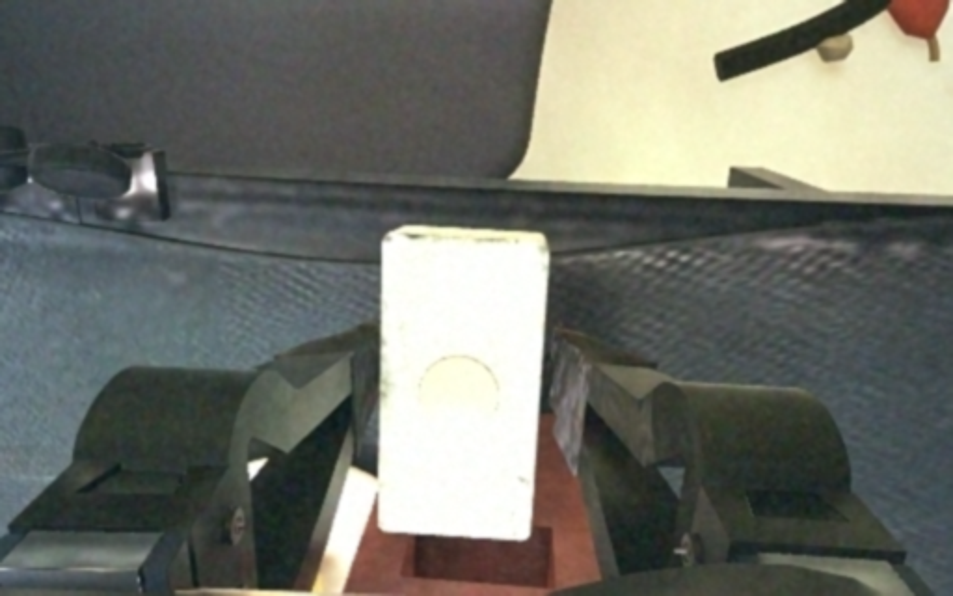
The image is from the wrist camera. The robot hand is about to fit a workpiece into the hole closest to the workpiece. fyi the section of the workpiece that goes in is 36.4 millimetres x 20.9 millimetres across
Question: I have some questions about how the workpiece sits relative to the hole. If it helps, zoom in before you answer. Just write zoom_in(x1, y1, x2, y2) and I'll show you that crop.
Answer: zoom_in(160, 86, 670, 596)
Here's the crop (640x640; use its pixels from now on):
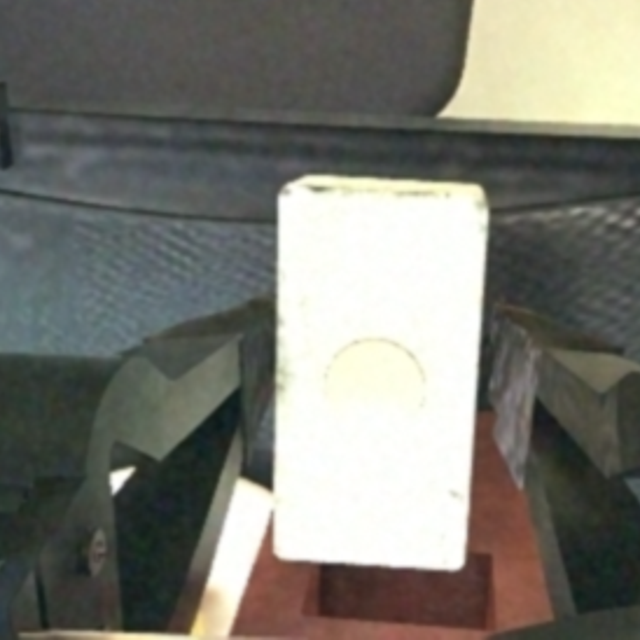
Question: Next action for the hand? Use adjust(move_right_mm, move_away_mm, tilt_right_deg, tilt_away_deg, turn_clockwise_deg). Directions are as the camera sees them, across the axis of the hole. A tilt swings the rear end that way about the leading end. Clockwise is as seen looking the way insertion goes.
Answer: adjust(6.1, 1.9, 0, -8, 0)
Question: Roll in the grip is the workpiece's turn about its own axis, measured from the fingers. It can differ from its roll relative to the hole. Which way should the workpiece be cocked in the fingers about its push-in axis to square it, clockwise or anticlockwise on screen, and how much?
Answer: anticlockwise, 4°
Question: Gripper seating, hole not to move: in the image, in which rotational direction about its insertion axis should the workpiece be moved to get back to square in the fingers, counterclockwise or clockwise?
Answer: Counterclockwise
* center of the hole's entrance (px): [401, 582]
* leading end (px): [373, 537]
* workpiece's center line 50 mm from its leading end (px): [379, 292]
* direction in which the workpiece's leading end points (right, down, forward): [-0.03, 0.98, 0.19]
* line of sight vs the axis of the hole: 49°
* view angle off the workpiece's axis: 60°
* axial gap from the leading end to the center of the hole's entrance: 12.4 mm
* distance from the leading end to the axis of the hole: 6.4 mm
